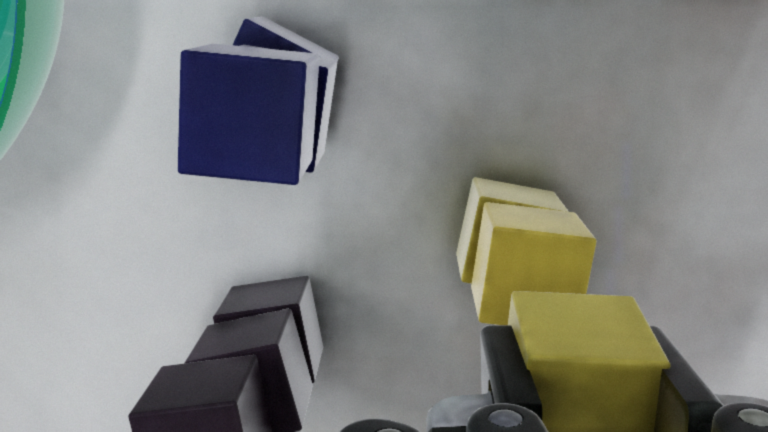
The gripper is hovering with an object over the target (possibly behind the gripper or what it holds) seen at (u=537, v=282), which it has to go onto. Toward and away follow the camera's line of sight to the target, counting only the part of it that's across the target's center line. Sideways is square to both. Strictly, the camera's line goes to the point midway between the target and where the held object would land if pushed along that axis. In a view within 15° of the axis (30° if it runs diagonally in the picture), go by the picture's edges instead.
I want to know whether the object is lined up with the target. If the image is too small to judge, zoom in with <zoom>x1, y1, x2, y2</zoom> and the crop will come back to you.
<zoom>360, 92, 700, 432</zoom>
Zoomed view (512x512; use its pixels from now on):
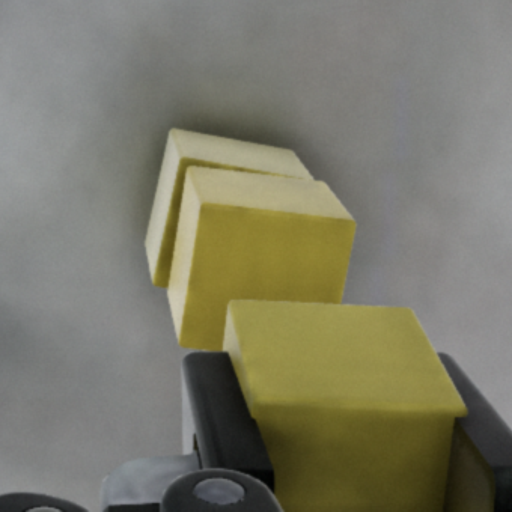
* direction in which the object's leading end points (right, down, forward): [0.02, -0.39, 0.92]
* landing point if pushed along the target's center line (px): (276, 309)
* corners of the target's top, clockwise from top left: (200, 201), (359, 220), (330, 367), (177, 349)
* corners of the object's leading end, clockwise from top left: (227, 296), (413, 305), (384, 459), (209, 451)
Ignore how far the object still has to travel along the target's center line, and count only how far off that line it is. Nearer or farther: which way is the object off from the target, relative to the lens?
Farther
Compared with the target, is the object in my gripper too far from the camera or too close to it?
It's too far from the camera.
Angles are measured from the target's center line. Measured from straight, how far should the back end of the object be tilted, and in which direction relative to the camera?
7°, toward the camera
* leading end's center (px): (308, 380)
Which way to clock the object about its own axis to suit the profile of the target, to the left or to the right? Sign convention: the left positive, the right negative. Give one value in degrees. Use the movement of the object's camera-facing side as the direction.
-4
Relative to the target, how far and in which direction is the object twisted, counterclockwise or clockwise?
It's twisted 4° counterclockwise.
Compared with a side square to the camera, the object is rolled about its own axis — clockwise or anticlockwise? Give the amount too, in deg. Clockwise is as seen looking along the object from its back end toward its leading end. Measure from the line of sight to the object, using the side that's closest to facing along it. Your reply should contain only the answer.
clockwise, 23°
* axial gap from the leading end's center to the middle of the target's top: 28.1 mm
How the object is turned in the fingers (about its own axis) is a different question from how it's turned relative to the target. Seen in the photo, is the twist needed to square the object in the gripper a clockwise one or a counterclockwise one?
It's a counterclockwise twist.
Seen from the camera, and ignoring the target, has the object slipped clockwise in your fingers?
Yes
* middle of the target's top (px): (266, 286)
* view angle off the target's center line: 22°
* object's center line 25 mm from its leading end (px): (346, 490)
